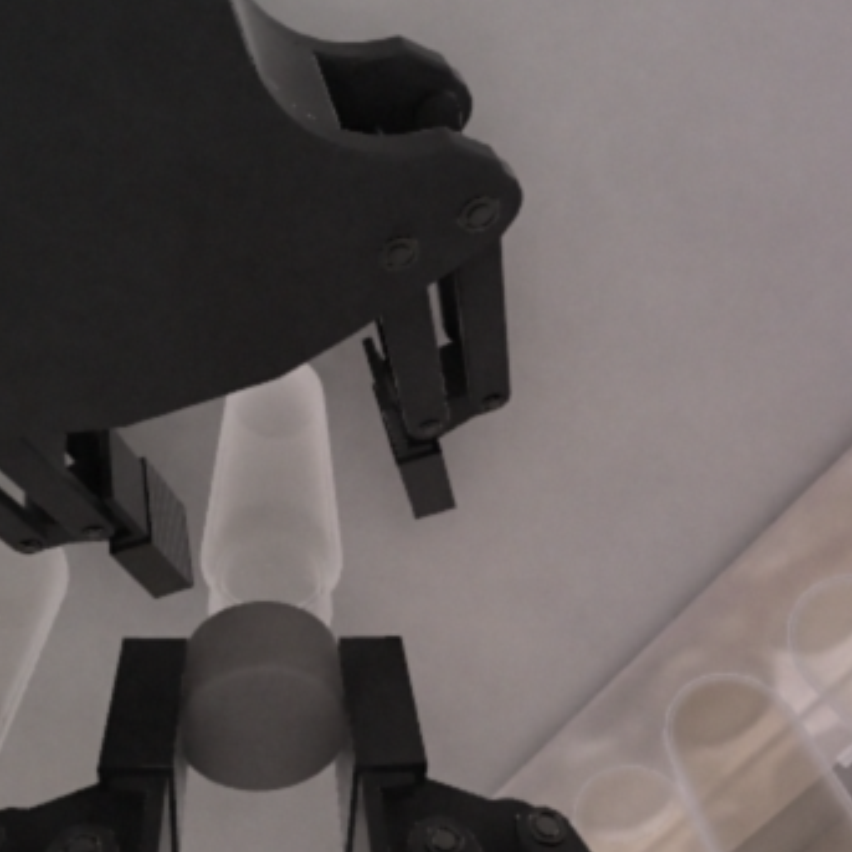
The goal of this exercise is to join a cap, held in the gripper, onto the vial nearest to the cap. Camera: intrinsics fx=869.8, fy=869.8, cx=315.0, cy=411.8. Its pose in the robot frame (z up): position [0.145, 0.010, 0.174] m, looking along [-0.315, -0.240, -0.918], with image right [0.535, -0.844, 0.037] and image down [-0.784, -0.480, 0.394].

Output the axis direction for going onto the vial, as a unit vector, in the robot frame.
[0.00, 0.00, -1.00]
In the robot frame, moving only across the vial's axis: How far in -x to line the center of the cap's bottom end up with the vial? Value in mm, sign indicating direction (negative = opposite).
-5
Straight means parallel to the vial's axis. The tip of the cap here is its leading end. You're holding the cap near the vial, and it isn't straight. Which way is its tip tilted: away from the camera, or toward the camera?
toward
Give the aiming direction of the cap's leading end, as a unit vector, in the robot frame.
[0.04, 0.05, -1.00]
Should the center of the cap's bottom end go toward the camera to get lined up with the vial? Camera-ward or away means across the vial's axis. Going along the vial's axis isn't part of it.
yes
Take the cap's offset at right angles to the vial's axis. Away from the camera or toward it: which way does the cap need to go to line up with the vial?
toward
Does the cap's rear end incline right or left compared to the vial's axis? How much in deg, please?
right, 1°
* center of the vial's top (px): (270, 617)
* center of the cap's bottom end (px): (261, 660)
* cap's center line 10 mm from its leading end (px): (261, 719)
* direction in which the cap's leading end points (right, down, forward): [-0.05, -0.45, 0.89]
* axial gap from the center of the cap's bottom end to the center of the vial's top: 3 mm
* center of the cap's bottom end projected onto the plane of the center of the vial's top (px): (261, 647)
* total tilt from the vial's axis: 4°
